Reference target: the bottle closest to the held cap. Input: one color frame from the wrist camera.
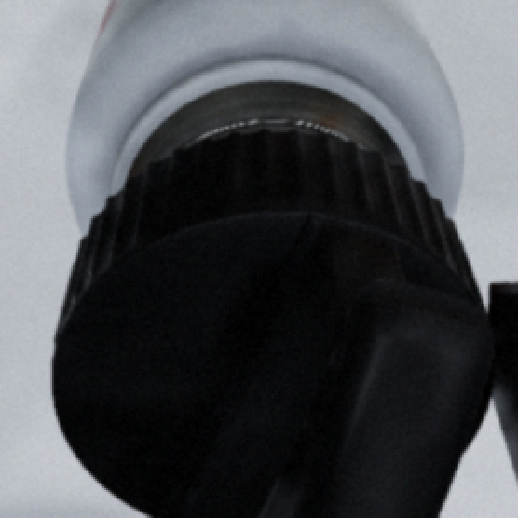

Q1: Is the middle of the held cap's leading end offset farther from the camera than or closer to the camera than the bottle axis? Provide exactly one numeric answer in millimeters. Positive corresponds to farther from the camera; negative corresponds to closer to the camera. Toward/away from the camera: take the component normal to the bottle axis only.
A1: -6.4
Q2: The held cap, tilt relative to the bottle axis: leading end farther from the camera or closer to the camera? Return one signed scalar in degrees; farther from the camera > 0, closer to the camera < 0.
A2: -7
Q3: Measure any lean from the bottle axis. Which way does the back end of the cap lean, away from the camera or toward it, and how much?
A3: Away from the camera, 7 degrees.
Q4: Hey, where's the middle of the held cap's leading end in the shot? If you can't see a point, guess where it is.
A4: (271,295)
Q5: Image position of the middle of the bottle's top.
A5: (271,251)
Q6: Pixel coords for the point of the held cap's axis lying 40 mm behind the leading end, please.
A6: (281,481)
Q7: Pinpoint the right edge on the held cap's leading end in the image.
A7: (467,282)
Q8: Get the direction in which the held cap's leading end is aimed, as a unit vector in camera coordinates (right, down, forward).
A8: [-0.06, -0.48, 0.88]
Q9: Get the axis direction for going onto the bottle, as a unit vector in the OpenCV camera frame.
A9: [-0.06, -0.37, 0.93]
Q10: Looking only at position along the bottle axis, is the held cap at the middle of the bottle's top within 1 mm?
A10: no
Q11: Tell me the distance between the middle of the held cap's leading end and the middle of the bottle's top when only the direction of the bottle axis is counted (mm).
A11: 25.3 mm
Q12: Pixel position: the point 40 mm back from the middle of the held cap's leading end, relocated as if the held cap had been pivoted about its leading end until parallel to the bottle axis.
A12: (280,455)
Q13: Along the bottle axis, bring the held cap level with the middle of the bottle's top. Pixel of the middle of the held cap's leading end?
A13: (267,222)
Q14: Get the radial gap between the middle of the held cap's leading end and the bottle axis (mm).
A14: 6.5 mm
